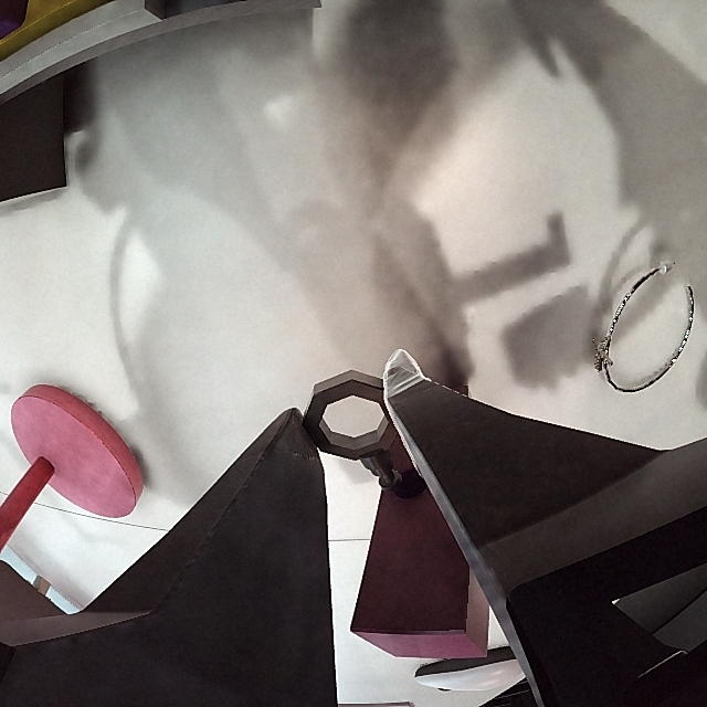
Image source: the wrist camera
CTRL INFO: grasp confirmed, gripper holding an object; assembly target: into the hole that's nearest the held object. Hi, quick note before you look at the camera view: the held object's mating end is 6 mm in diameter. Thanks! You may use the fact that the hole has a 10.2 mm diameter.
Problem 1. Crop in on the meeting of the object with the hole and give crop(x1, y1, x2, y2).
crop(310, 390, 470, 550)
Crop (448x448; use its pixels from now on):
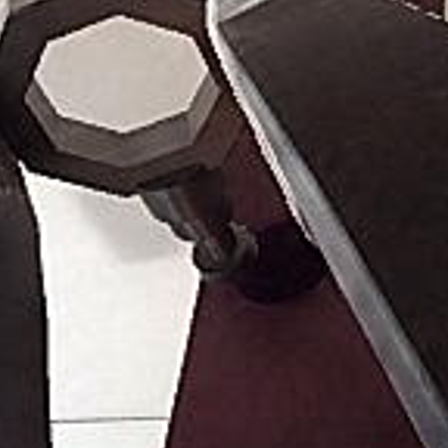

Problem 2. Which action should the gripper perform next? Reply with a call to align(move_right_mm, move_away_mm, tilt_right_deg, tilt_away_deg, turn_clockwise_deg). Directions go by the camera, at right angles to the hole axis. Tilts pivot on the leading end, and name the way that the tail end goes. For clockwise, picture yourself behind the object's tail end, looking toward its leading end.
align(4.3, 0.2, -1, 0, 0)

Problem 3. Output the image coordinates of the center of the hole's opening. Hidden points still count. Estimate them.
[282, 261]

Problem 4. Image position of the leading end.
[237, 273]

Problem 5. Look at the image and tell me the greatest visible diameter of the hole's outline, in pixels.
107

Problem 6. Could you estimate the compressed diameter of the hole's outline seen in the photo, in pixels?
76

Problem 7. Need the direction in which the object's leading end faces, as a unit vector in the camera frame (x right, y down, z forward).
[0.41, 0.81, 0.42]

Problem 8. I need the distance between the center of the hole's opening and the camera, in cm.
10.0 cm

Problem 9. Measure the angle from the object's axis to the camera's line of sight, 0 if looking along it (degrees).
43.4

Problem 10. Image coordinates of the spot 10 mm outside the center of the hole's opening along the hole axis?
[245, 196]

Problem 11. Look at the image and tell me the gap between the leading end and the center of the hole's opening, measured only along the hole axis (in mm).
2.0

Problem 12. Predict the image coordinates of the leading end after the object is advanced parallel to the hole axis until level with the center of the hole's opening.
[244, 285]

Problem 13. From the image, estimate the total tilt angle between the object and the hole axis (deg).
0.9
